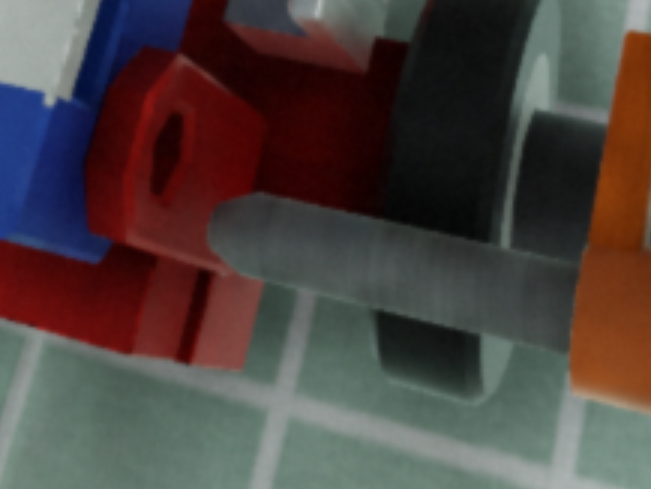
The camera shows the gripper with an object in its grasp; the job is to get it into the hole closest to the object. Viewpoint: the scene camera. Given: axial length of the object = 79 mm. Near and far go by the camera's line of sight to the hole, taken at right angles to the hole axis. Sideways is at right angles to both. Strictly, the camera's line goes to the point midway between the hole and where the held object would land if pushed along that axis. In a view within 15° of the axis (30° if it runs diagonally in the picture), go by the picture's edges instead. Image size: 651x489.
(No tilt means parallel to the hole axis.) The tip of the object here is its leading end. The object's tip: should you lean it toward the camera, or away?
toward
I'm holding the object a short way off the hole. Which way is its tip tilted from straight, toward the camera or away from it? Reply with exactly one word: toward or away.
away
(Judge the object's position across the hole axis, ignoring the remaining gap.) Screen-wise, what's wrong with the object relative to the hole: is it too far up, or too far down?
It's too far down on the screen.
